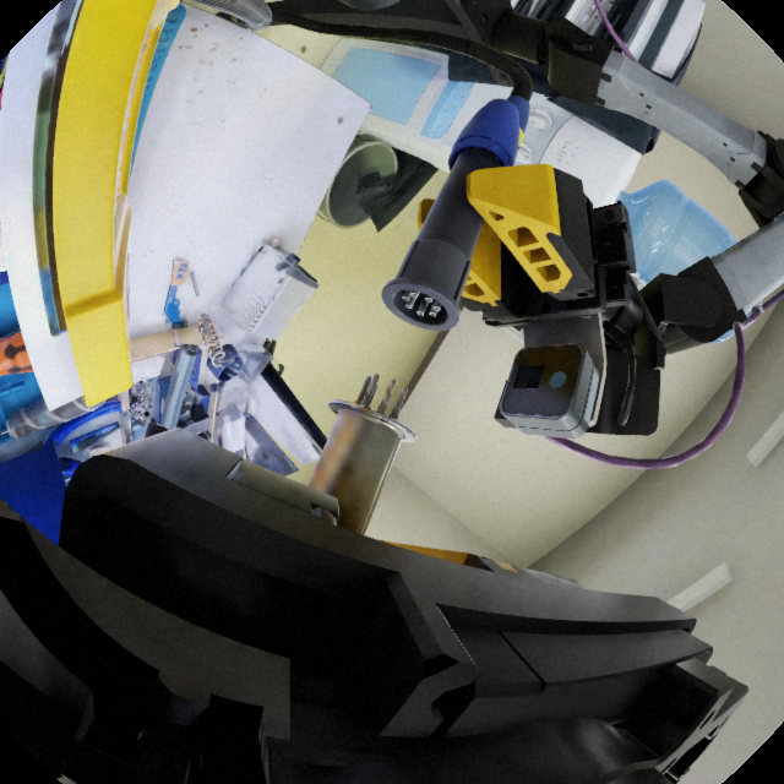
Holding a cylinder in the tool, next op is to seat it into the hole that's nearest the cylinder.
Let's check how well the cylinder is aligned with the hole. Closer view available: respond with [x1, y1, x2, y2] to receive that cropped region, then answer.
[270, 170, 610, 510]
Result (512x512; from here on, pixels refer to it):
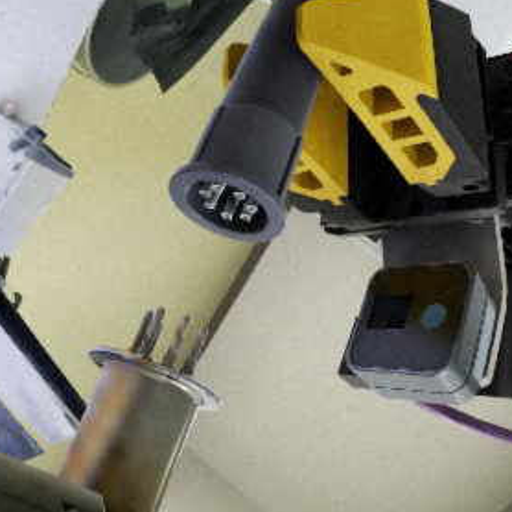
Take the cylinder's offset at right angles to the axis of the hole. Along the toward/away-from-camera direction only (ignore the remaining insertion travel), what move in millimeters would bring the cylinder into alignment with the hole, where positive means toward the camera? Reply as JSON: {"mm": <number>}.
{"mm": -6.6}
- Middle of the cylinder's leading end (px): x=178, y=322
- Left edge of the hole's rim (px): x=184, y=192
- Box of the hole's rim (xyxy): [184, 181, 267, 233]
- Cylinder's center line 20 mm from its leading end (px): x=141, y=411
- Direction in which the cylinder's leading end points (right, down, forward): [0.36, -0.89, 0.28]
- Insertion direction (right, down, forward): [0.37, -0.89, 0.25]
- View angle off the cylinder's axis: 73°
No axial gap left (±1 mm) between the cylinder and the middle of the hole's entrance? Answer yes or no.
No
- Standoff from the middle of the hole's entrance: 32.4 mm
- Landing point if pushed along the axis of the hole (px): x=231, y=196
